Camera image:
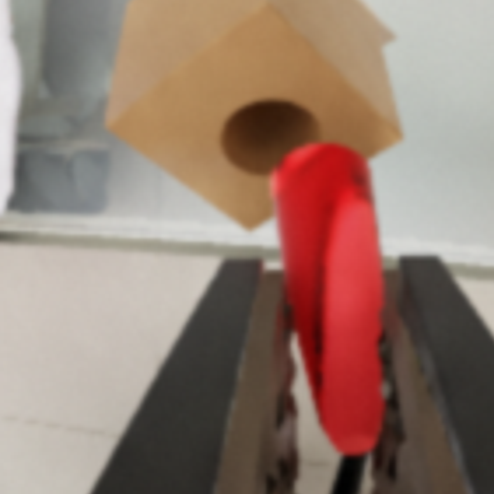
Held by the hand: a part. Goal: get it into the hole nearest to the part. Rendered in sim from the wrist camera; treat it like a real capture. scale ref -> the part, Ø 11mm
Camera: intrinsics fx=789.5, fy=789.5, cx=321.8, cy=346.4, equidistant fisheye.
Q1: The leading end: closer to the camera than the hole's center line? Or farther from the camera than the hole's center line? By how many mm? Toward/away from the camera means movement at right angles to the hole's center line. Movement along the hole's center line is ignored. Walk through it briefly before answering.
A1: Leading end at [321, 181], hole at [271, 139]
Gap along the axis ≈ 10.8 mm
Pushed straight in, it lands at [314, 118]
Its miss has a component of 17.0 px closer to the camera
Scale that way ≈ 6.32 px/mm
Offset = 17.0 / 6.32 = 2.7 mm
Answer: 2.7 mm closer
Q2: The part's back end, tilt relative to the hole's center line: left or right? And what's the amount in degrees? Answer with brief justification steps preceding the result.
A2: Leading end at [321, 181]
30 mm back along its center line: [352, 423]
If it were straight, that would be at [349, 426]
The difference has a component of 3.2 px right
At about 11.61 px/mm, that's 3.2 / 11.61 = 0.3 mm
Its back end leans asin(0.3 / 30) = 1° that way, so its leading end points left
Answer: 1° right
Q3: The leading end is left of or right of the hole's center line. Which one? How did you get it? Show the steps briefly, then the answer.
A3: Leading end at [321, 181], hole at [271, 139]
Gap along the axis ≈ 10.8 mm
Pushed straight in, it lands at [314, 118]
Its miss has a component of 44.5 px right
Scale that way ≈ 8.39 px/mm
Offset = 44.5 / 8.39 = 5.3 mm
Answer: right
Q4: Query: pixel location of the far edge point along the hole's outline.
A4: [275, 176]
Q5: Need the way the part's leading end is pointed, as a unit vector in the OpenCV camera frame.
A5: [-0.09, -0.82, 0.57]
